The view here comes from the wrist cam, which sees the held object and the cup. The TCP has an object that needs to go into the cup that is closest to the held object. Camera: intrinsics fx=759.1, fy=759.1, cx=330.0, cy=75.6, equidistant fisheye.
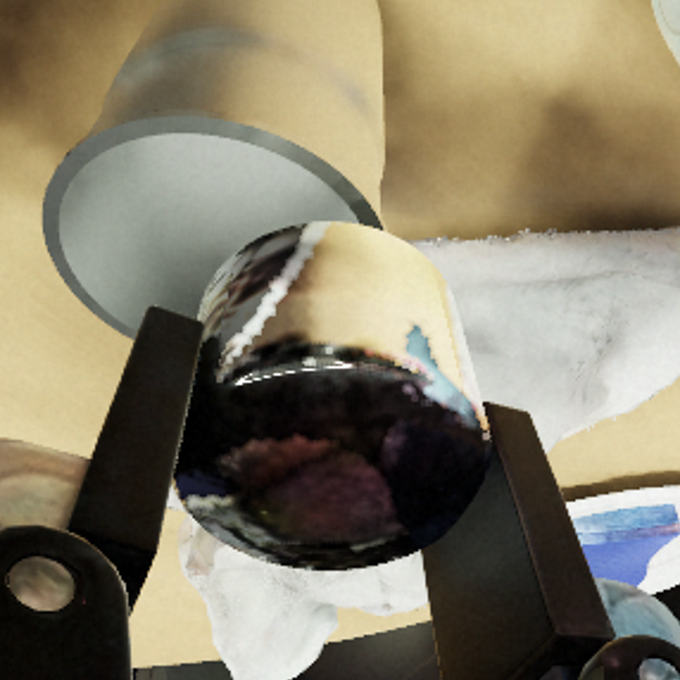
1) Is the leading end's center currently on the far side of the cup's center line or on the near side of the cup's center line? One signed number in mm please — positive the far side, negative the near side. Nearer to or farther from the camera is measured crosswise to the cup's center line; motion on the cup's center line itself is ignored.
-4.0

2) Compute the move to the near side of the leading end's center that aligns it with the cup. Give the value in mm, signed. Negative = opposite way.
-4.0

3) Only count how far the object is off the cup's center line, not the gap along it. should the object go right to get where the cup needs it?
no

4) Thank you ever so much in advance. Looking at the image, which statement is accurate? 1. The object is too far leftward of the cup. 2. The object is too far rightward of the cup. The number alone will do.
2

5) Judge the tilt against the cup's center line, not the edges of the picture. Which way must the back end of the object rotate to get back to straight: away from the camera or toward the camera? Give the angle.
Away from the camera, 17°

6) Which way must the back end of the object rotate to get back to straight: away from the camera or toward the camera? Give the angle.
Away from the camera, 17°

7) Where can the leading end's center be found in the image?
[328, 333]

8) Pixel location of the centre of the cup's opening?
[211, 260]

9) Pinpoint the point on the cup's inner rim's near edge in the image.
[224, 134]

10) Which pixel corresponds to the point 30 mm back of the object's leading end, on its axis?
[326, 481]

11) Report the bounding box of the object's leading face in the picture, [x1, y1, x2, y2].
[200, 218, 457, 428]

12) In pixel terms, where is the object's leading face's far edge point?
[307, 427]

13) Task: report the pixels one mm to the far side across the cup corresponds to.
4.2

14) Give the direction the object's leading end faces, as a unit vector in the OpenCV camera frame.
[0.00, -0.27, 0.96]

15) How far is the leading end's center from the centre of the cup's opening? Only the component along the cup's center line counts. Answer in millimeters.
14.0 mm

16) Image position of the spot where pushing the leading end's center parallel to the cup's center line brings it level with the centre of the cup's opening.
[334, 265]

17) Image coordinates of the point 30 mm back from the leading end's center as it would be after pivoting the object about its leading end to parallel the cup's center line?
[311, 520]

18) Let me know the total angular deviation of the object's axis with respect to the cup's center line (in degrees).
17 deg
